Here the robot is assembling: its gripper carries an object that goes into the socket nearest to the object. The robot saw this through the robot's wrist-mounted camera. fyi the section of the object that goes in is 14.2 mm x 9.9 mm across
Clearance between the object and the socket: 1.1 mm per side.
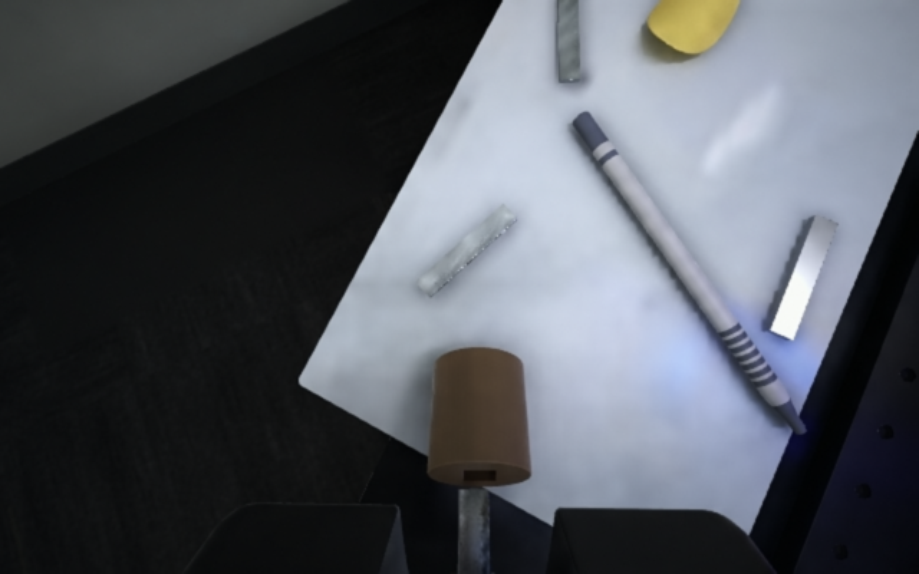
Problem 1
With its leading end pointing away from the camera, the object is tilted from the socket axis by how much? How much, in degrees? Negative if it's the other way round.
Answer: -11

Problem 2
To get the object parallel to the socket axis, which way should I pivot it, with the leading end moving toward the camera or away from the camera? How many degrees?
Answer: away, 11 degrees

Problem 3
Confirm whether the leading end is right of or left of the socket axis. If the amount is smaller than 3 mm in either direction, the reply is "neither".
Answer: neither

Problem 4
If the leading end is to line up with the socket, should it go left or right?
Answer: right

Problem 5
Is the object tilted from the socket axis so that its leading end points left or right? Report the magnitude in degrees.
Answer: 0 degrees

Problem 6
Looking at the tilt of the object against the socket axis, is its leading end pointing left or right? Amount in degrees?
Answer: 0 degrees

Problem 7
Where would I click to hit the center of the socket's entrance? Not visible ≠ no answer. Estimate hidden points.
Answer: [479, 475]

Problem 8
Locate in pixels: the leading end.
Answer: [473, 488]

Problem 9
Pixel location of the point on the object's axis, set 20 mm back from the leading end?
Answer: [473, 555]

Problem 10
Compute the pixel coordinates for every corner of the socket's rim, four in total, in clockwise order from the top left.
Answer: [461, 470], [496, 470], [496, 481], [463, 480]

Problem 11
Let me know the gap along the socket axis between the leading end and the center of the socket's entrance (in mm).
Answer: 4 mm

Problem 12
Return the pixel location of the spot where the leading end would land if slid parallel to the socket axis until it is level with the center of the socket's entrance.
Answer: [473, 475]
